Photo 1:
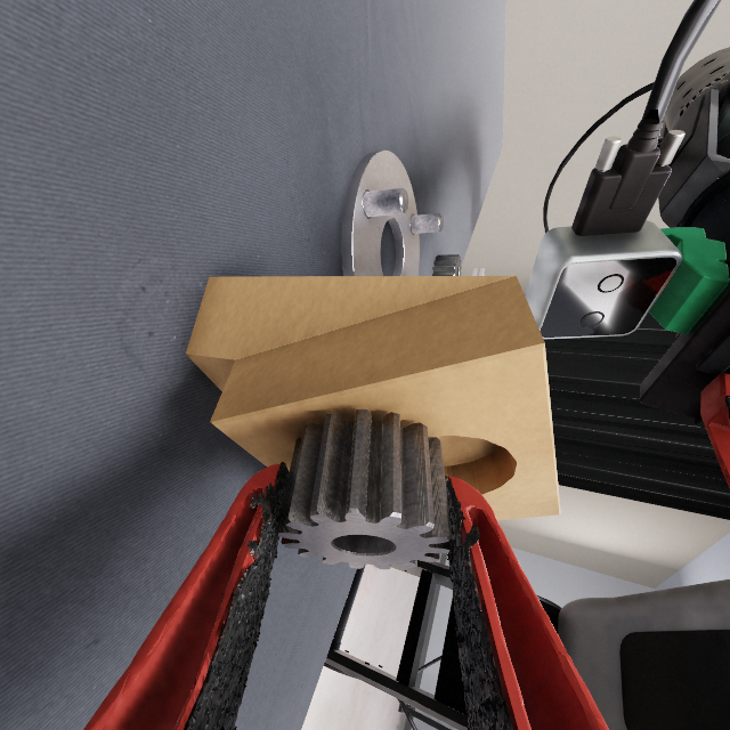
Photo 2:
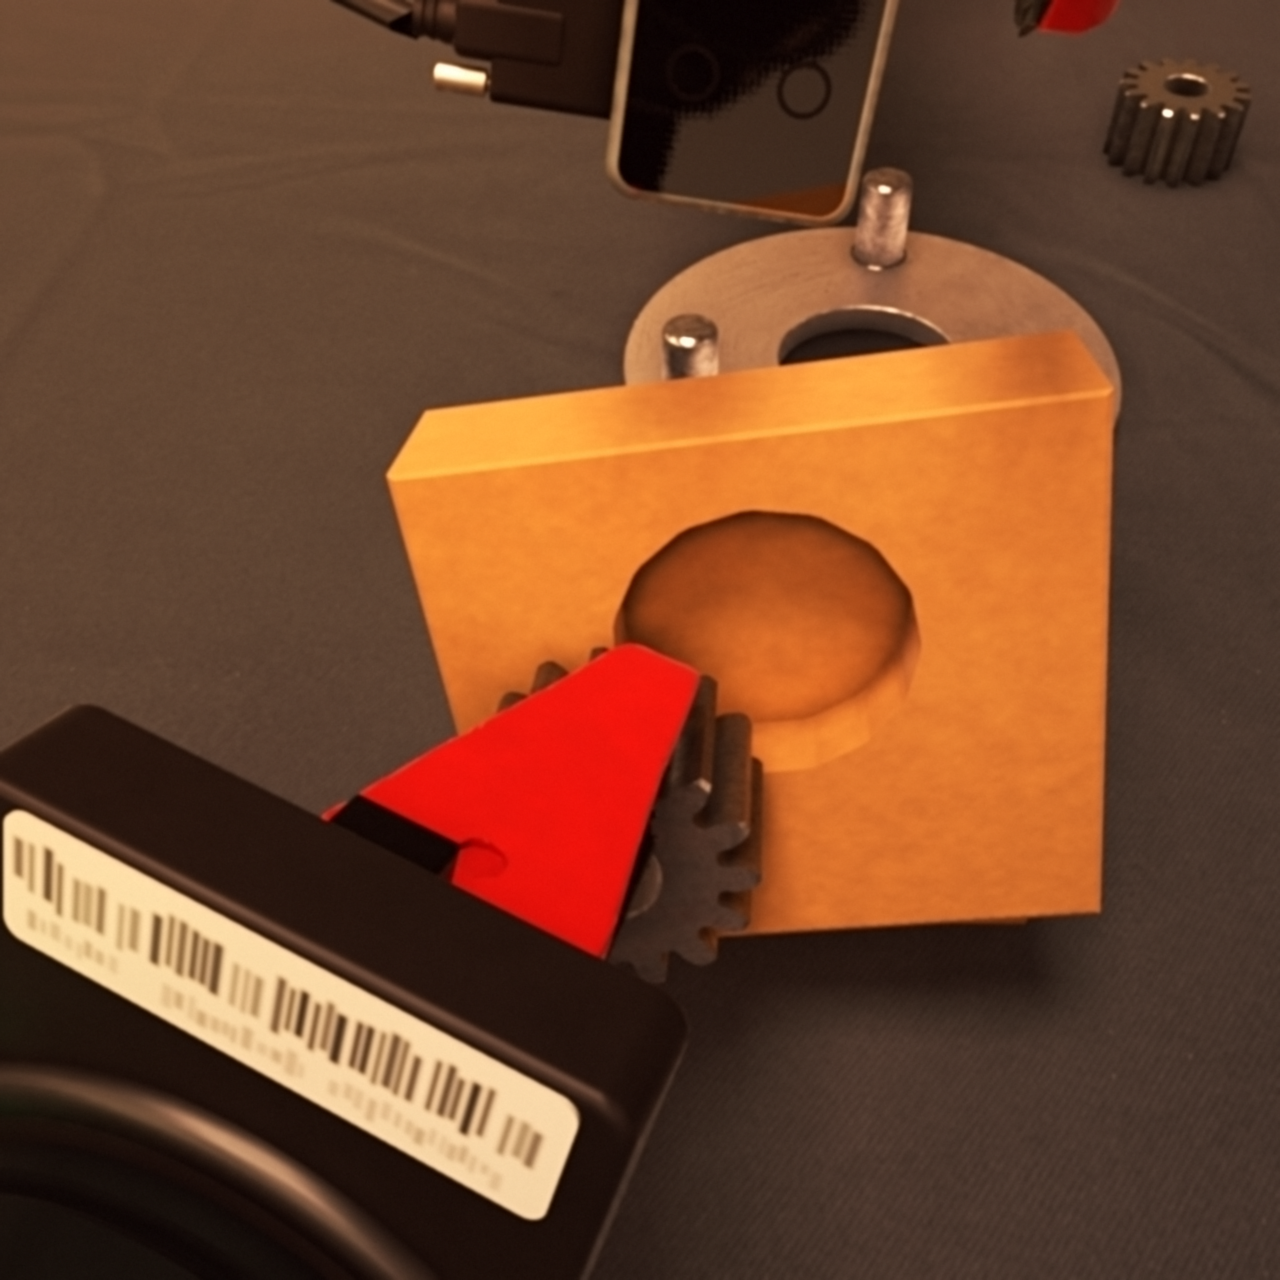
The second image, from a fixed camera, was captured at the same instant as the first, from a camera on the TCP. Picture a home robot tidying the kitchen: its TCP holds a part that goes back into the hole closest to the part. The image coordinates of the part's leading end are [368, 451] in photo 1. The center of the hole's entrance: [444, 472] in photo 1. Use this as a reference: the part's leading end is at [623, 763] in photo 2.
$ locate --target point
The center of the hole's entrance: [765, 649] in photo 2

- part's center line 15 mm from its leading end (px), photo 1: [366, 502]
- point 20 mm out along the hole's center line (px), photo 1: [451, 538]
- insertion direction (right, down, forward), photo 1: [0.05, -0.73, 0.68]
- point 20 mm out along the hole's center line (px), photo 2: [765, 728]
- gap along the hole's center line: 2.1 mm
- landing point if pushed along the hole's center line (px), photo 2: [624, 755]
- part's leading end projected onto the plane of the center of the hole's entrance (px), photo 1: [369, 445]
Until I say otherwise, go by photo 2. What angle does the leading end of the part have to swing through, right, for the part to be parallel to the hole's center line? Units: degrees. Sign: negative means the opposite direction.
-1
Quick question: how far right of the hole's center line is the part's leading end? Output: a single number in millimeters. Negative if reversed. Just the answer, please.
-19.5
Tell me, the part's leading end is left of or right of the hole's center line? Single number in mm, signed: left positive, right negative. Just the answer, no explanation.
+19.5
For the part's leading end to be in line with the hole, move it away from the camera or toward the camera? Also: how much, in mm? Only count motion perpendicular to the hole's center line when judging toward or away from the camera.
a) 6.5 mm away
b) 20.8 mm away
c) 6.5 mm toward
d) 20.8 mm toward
d
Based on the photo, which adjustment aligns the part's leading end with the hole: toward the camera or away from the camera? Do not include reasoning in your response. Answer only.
toward
